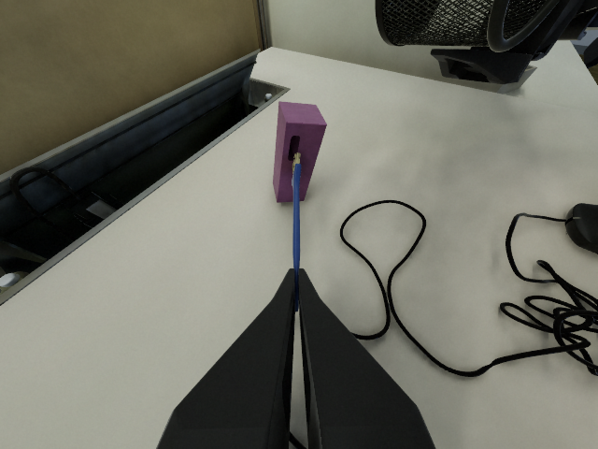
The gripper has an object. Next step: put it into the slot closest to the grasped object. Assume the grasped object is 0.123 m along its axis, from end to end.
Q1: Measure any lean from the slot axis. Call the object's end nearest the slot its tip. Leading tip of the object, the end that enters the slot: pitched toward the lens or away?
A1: Away

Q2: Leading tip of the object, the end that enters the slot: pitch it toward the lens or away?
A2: Toward the lens

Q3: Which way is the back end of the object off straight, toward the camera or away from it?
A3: Toward the camera, by 3.8°.

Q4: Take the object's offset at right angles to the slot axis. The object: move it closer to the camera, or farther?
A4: Closer

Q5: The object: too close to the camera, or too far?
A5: Too far

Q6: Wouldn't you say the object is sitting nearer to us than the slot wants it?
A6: No

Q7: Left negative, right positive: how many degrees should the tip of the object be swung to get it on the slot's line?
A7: -11.9°

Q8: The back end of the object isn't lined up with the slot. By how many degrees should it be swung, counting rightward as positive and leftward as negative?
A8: +11.9°
